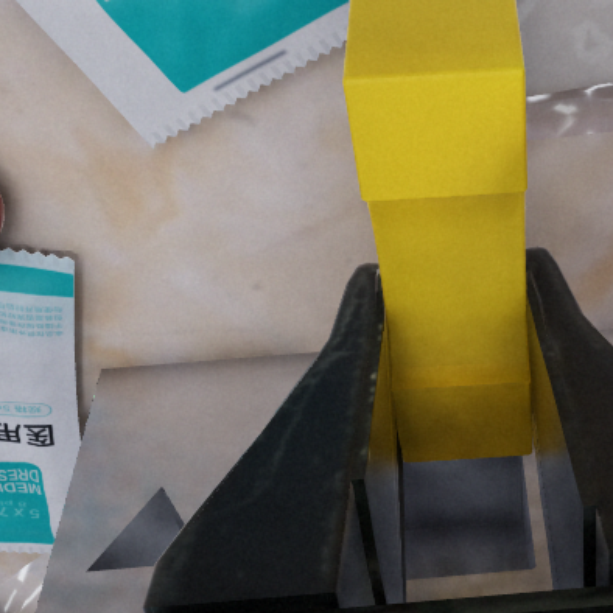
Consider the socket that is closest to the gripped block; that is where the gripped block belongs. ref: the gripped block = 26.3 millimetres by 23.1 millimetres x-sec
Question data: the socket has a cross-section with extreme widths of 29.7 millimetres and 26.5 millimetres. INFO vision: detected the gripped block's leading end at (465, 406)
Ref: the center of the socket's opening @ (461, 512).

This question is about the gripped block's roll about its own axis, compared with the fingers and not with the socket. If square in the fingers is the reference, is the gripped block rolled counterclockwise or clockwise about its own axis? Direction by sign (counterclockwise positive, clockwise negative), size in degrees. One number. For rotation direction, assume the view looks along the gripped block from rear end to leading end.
-1
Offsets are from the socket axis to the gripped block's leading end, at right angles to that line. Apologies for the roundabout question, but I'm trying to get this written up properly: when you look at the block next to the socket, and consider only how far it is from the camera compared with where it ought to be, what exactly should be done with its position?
Move it closer to the camera
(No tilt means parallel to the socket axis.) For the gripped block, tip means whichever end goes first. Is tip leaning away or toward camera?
away
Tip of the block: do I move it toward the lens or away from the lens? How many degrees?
Toward the lens, 2°
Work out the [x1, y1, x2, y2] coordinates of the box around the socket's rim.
[394, 450, 536, 581]
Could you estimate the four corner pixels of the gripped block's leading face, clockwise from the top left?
(404, 359), (523, 352), (533, 457), (402, 465)
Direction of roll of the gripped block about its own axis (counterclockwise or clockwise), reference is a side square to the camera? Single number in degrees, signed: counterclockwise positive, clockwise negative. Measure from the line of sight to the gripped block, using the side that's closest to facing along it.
-2
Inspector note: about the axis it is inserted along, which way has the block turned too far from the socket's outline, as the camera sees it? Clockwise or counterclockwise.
clockwise
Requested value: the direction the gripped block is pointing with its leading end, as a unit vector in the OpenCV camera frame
[0.03, 0.69, 0.72]
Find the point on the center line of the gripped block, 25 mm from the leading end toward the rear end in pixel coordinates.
(457, 306)
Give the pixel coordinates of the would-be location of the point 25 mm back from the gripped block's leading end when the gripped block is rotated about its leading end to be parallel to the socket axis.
(457, 303)
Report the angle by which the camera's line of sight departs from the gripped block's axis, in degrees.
42
